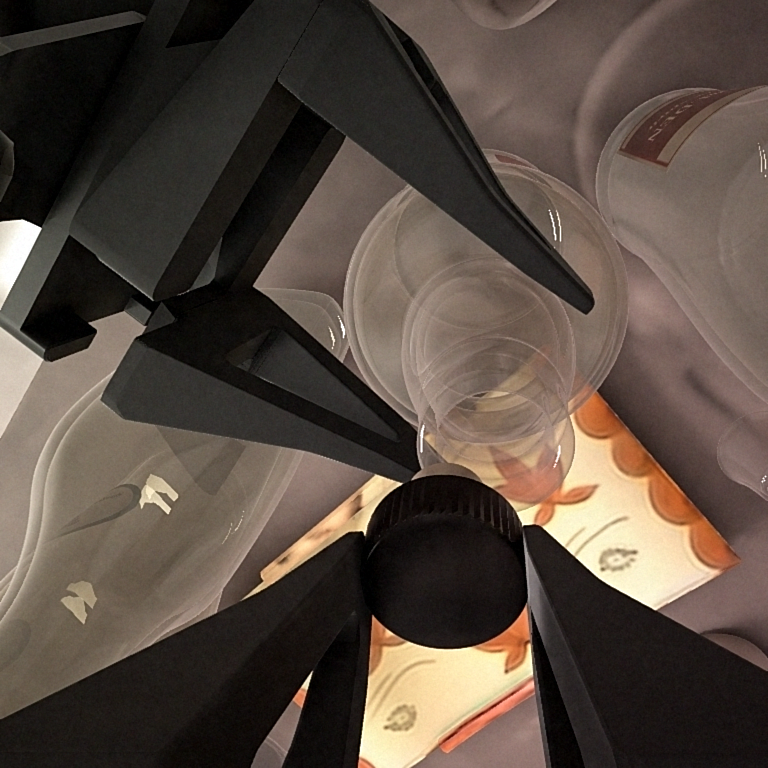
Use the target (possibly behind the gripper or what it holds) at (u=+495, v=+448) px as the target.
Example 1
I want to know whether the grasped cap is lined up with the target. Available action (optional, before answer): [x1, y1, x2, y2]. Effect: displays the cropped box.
[280, 300, 640, 660]
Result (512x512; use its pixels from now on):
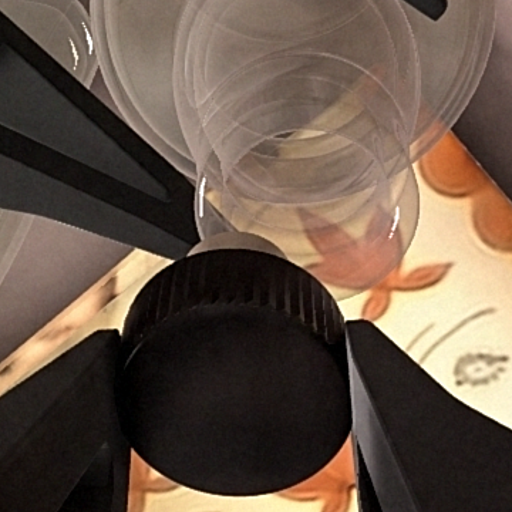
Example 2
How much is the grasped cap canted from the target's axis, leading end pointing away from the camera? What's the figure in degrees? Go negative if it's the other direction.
-4.1
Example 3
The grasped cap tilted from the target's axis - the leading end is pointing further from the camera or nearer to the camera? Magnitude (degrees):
Nearer, 4.1 deg
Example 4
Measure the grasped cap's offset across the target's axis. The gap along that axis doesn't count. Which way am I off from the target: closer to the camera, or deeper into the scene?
Deeper into the scene.
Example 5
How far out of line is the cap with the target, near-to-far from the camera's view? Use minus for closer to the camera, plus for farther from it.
+9.2 mm
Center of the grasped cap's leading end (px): x=236, y=275
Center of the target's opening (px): x=306, y=211
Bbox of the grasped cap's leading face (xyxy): [180, 227, 293, 322]
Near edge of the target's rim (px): x=306, y=131
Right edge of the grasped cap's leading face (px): x=293, y=275
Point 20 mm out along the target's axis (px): x=312, y=285
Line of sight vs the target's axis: 25.7 deg
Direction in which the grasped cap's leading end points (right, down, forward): [0.09, -0.42, 0.90]
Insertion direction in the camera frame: [0.10, -0.36, 0.93]
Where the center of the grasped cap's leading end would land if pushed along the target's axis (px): x=237, y=272
